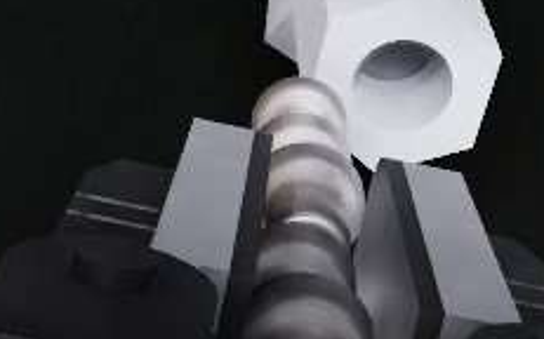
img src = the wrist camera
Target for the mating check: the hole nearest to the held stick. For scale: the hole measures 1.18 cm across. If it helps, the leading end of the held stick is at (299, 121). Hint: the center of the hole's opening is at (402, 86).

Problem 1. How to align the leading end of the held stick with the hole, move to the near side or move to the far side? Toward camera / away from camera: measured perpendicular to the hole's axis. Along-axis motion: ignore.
near side

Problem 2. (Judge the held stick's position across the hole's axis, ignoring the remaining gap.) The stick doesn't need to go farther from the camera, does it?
No, it doesn't.

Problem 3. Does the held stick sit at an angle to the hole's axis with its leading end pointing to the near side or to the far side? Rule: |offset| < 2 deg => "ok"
far side

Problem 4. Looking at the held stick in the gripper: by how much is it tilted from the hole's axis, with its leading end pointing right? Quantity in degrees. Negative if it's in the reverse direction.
0

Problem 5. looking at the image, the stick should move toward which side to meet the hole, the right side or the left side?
the right side

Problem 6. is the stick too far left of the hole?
yes
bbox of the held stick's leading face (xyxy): [251, 75, 347, 167]
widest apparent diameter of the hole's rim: 102 px
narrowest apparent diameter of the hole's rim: 91 px
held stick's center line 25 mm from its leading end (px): (299, 187)
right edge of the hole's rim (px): (452, 78)
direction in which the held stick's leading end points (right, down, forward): [-0.03, -0.20, 0.98]
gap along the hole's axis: 3 mm
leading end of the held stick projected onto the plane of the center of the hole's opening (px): (298, 110)
